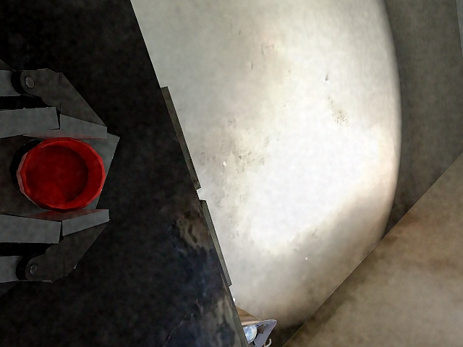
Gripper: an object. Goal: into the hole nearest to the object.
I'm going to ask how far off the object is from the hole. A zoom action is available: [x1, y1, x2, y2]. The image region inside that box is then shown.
[0, 80, 150, 230]
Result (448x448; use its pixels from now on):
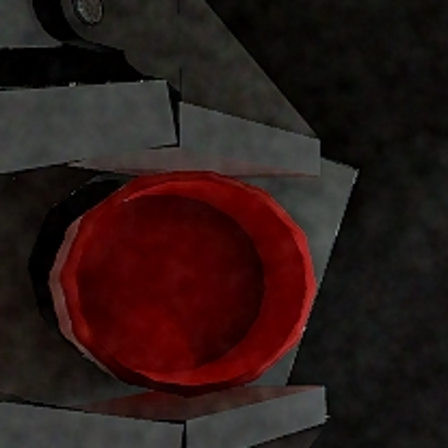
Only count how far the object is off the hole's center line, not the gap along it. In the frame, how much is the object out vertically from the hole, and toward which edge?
3 mm, toward the bottom edge
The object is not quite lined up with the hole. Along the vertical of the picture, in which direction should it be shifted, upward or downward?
Upward
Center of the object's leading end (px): [168, 284]
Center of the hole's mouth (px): [154, 270]
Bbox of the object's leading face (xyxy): [48, 185, 274, 384]
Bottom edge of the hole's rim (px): [154, 372]
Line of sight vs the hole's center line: 8 deg
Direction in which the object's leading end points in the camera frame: [-0.62, 0.01, 0.79]
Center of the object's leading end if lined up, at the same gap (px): [156, 270]
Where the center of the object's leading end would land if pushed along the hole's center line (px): [166, 284]
